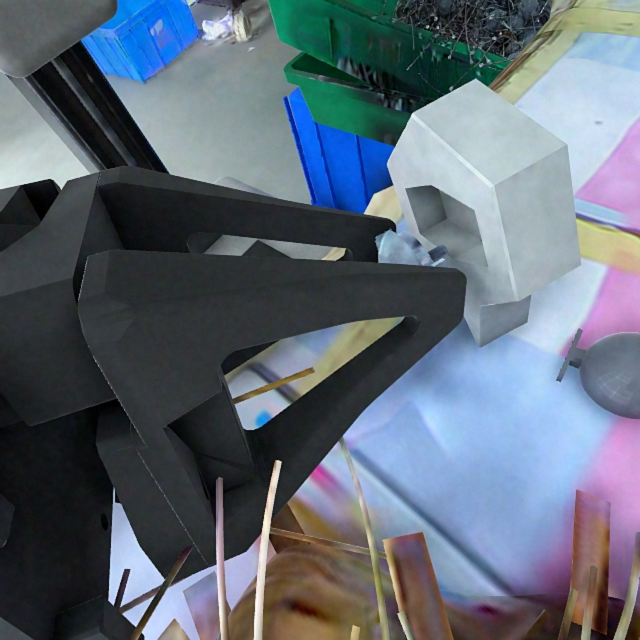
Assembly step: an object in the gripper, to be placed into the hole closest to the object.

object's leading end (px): [444, 249]
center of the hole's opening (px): [442, 224]
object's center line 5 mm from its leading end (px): [429, 258]
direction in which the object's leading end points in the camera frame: [0.85, -0.52, 0.01]
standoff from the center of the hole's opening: 2.0 mm
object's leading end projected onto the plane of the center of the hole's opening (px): [450, 245]
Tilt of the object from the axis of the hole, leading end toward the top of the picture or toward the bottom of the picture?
up
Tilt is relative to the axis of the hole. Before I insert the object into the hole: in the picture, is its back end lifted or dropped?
Dropped
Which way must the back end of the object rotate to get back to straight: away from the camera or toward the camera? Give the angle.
Toward the camera, 2.4°
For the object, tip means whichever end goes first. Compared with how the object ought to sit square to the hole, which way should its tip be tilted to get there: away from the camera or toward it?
Away from the camera
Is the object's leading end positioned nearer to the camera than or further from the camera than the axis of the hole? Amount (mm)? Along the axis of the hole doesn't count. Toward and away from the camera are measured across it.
2.2 mm further
